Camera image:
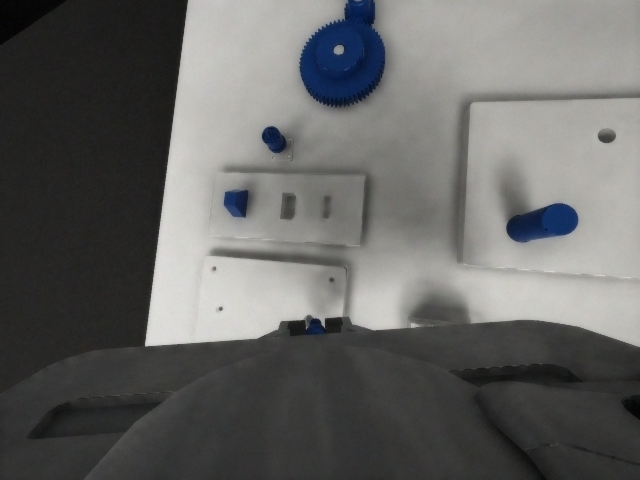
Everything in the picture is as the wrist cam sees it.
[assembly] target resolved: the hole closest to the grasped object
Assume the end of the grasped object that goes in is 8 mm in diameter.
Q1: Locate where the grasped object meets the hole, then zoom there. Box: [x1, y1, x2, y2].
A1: [260, 280, 360, 380]
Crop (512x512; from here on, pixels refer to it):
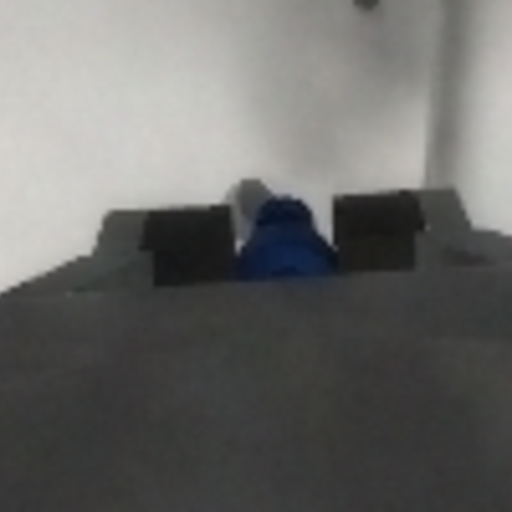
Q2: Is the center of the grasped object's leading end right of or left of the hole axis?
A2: right
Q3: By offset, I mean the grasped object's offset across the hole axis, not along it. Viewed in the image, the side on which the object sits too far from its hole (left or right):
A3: Right
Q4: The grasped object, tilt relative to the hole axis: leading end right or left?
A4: left
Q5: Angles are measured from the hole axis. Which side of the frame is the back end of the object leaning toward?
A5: Right
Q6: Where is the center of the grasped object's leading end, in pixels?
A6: (284, 225)
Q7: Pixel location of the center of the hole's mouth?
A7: (249, 211)
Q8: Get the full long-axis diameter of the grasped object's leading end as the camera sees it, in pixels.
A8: 63 px
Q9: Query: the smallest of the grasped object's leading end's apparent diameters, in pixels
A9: 62 px
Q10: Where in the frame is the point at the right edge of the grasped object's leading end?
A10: (315, 224)
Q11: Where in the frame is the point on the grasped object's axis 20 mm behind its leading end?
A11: (286, 275)
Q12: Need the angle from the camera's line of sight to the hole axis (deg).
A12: 17.2 deg
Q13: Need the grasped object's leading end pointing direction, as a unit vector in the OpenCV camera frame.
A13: [-0.03, 0.01, 1.00]
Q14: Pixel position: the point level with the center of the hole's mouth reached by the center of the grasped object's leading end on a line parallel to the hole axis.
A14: (298, 211)
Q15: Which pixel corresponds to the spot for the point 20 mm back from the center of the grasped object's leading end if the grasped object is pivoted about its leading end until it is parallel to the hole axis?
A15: (248, 261)
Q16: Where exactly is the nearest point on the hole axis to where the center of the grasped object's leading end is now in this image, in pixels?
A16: (233, 224)
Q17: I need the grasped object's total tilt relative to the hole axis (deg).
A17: 13.4 deg
